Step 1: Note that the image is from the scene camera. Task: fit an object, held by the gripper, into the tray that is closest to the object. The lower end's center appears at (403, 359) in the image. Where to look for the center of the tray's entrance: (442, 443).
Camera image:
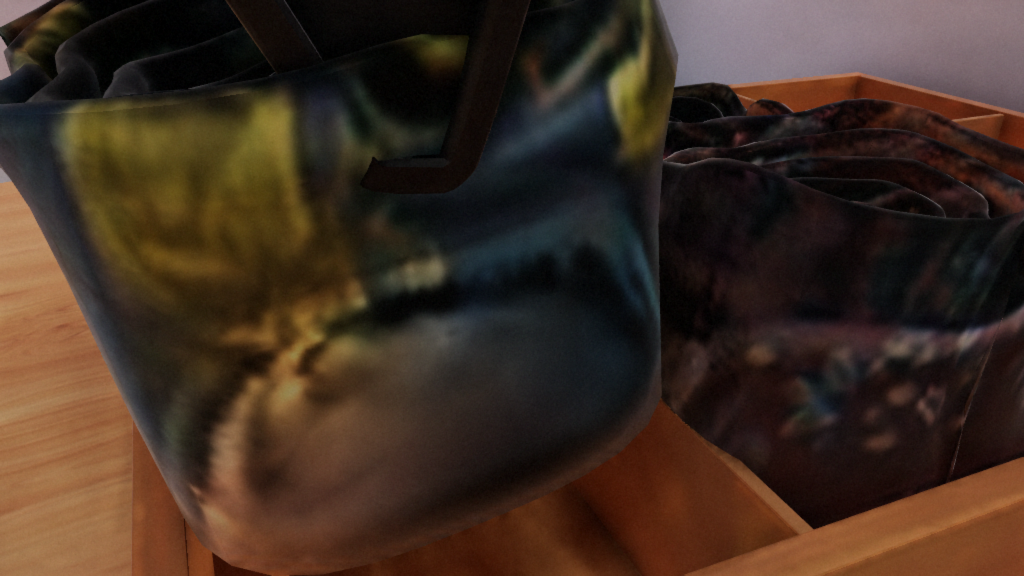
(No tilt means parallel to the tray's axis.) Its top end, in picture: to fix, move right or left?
right

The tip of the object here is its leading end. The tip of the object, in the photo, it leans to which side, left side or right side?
right

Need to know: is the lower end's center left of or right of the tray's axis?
left

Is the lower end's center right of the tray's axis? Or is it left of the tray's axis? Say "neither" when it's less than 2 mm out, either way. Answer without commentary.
left

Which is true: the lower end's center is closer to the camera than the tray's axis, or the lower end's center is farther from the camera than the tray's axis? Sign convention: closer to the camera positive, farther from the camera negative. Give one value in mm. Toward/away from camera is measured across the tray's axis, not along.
-11

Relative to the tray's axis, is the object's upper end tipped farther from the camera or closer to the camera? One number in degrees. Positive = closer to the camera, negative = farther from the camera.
6.6

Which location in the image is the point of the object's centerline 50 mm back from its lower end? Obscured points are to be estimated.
(333, 78)

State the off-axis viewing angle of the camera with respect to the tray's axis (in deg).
52.9°

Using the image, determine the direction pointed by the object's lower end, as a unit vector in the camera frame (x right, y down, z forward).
[0.12, 0.83, 0.55]

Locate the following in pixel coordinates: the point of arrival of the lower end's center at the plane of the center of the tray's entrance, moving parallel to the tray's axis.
(407, 409)

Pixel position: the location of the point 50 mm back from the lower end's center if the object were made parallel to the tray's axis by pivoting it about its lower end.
(384, 63)

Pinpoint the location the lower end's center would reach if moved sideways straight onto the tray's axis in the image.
(440, 391)
